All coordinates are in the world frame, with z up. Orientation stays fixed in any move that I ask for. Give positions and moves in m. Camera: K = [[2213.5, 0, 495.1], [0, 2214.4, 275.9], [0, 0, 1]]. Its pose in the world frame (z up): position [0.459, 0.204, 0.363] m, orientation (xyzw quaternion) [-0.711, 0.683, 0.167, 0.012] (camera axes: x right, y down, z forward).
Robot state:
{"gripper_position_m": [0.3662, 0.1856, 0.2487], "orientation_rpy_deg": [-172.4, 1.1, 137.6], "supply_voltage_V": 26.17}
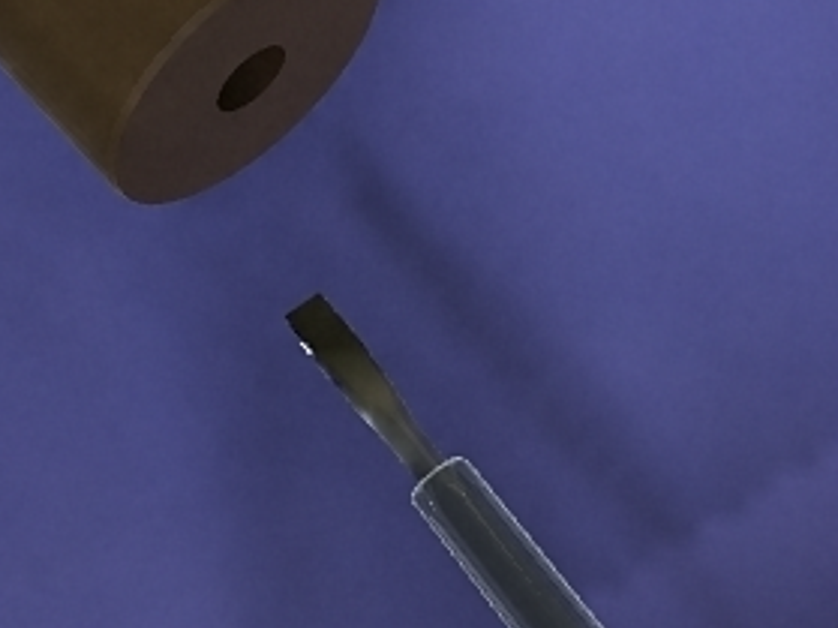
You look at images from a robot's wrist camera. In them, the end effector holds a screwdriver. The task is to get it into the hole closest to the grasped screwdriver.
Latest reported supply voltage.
26.17 V

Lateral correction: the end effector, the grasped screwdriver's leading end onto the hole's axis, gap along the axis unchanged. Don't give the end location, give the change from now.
[0.0063, -0.0052, -0.0005]
